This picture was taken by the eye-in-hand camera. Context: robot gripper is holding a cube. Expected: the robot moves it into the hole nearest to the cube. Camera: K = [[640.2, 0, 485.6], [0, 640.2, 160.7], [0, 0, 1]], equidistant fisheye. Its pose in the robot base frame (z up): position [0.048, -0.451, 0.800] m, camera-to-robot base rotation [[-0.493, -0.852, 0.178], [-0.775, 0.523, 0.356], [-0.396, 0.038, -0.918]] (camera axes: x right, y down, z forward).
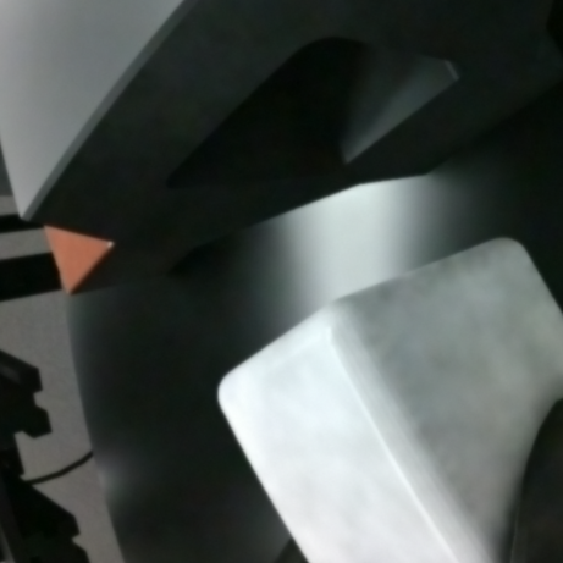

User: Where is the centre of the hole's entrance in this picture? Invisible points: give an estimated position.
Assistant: (326, 122)
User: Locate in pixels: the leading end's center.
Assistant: (365, 305)
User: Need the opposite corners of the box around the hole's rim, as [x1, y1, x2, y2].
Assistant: [154, 32, 474, 190]
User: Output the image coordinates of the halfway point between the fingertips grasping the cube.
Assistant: (515, 485)
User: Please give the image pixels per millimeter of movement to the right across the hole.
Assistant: 8.0
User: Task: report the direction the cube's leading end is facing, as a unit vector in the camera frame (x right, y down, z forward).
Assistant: [-0.49, -0.85, 0.20]
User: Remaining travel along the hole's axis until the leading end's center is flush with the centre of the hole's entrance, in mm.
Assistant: 22.2 mm
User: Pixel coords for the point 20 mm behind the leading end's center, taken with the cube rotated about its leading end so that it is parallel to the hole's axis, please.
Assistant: (450, 453)
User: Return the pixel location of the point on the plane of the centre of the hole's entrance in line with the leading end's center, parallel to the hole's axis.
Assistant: (283, 143)
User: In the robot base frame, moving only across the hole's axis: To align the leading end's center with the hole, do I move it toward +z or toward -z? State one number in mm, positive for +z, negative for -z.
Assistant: -3.6
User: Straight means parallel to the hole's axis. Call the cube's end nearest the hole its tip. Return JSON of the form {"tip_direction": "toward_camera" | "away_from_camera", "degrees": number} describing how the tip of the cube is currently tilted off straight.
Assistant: {"tip_direction": "away_from_camera", "degrees": 1.5}
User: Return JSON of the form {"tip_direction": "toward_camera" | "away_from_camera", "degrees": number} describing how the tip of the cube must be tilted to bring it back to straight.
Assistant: {"tip_direction": "toward_camera", "degrees": 1.5}
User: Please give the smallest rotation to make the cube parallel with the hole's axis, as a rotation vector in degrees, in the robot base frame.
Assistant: [0, -1, -1]
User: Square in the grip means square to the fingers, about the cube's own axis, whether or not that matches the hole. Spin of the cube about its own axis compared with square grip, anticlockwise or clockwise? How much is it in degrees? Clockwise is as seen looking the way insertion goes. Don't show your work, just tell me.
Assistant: anticlockwise, 7.7 degrees
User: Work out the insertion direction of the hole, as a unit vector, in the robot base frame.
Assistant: [1.00, 0.00, 0.00]
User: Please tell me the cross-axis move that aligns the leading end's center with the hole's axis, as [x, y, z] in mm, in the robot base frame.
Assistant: [0.0, -4.8, -3.6]
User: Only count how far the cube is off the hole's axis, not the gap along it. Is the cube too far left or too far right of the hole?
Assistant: left
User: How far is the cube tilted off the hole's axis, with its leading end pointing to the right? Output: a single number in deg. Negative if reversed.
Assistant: 0.3
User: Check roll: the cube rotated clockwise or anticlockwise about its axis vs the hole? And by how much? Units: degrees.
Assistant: anticlockwise, 8.7 degrees
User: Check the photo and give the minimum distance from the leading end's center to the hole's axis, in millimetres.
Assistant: 6.0 mm
